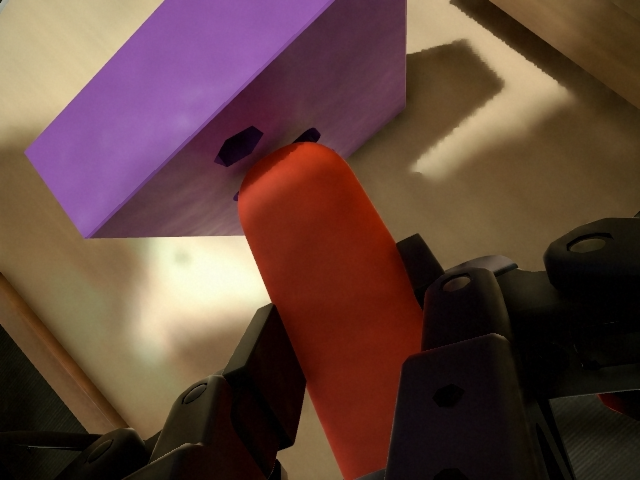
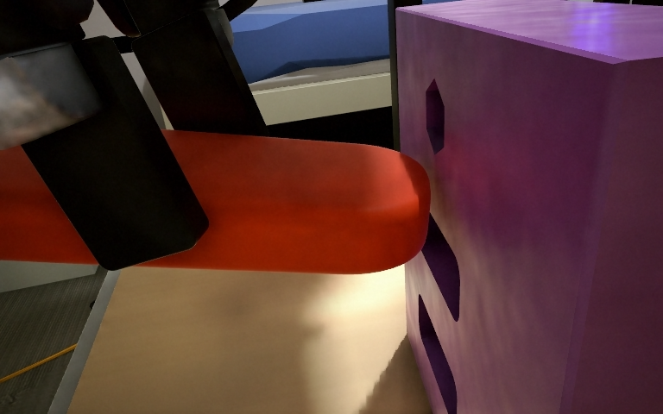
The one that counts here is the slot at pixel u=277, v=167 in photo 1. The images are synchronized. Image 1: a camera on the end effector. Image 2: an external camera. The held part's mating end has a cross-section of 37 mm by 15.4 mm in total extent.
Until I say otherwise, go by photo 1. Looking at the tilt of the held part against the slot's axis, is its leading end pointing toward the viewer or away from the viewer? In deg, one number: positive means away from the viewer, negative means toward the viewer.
4
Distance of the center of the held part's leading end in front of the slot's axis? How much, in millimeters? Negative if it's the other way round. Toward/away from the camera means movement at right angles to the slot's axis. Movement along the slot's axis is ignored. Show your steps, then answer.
Photo 1: leading end at (276,157), slot at (277,167)
Photo 2: leading end at (429,206), slot at (434,250)
Let g be the gap along the axis, d the offset away from photo 1's camera, and s the offset to the right in photo 1
s ≈ 1.8 mm
In photo 1 it looks -2.5 mm out along the axis: 0.94 g + 0.33 d = -2.5
In photo 2 it looks -9.7 mm across the axis (down is positive): 0.76 d + 0.65 s = -9.7
Solving: g = 2.4 mm, d = -14.3 mm
Final answer: 14.3
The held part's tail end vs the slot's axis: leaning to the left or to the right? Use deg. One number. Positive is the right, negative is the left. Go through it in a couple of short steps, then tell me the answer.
Leading end at (276,157)
50 mm back along its center line: (347,299)
If it were straight, that would be at (375,281)
The difference has a component of 33.1 px to the left
At about 3.33 px/mm, that's 33.1 / 3.33 = 9.9 mm
Its tail end leans asin(9.9 / 50) = 11° that way, so its leading end points to the right
Final answer: -11
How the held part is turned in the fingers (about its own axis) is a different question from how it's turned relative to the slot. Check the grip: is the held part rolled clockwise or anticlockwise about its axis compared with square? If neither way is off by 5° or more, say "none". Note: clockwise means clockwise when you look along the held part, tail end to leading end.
none
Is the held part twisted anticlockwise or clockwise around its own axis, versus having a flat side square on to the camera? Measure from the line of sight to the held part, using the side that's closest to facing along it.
anticlockwise
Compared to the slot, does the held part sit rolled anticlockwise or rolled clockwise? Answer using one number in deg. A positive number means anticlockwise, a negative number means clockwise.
-4
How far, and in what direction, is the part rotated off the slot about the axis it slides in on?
4 degrees clockwise
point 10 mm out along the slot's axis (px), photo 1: (294,188)
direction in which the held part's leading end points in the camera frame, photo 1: [-0.44, -0.88, 0.18]
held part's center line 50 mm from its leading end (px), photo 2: (209,194)
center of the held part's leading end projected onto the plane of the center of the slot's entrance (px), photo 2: (439,205)
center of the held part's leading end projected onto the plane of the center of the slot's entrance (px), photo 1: (272,152)
